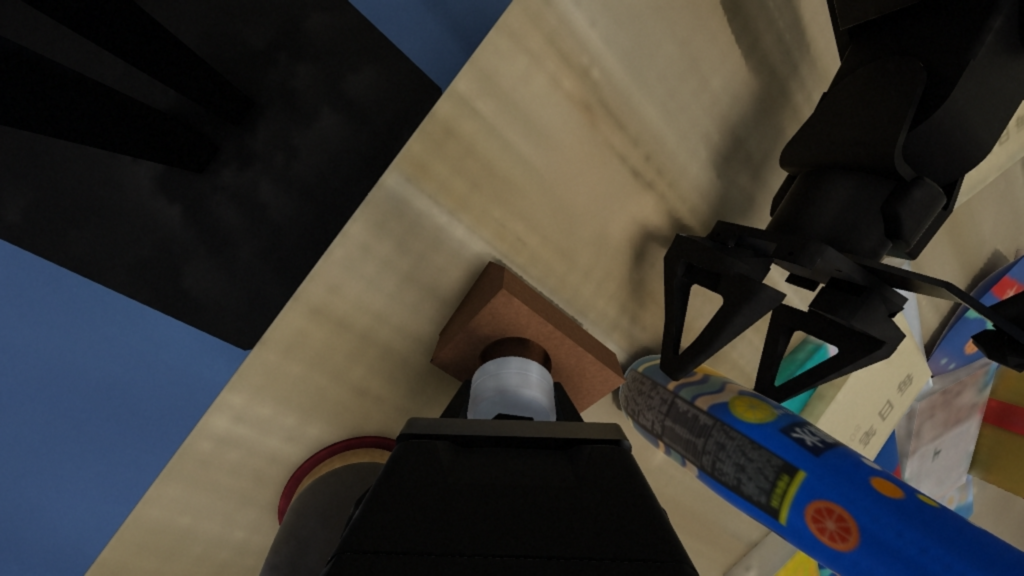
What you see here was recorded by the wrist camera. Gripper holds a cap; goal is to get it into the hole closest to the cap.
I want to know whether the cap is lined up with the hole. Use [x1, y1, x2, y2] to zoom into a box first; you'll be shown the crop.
[430, 280, 590, 440]
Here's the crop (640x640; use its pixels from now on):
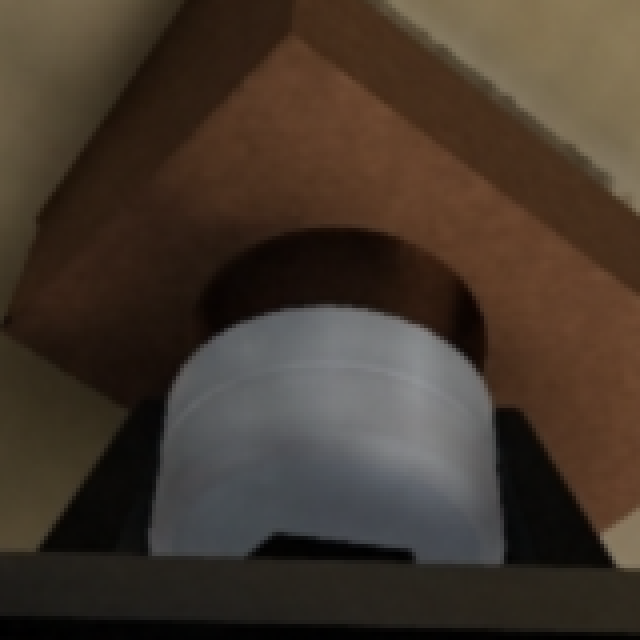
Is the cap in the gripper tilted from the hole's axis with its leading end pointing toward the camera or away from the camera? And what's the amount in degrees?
toward, 4°
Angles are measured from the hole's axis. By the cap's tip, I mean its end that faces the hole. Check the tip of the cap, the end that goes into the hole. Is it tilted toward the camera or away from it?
Toward the camera
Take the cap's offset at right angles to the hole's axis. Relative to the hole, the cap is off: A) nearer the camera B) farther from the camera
A
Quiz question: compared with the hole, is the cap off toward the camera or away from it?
Toward it
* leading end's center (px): [329, 421]
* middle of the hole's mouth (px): [337, 346]
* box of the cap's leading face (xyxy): [166, 303, 492, 525]
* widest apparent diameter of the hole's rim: 298 px
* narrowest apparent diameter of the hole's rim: 226 px
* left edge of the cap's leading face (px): [167, 416]
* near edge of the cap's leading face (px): [334, 302]
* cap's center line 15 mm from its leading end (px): [327, 523]
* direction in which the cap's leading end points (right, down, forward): [0.02, -0.54, 0.84]
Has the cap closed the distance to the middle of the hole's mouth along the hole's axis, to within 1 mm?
no
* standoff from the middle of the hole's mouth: 22.7 mm
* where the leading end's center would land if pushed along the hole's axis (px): [334, 302]
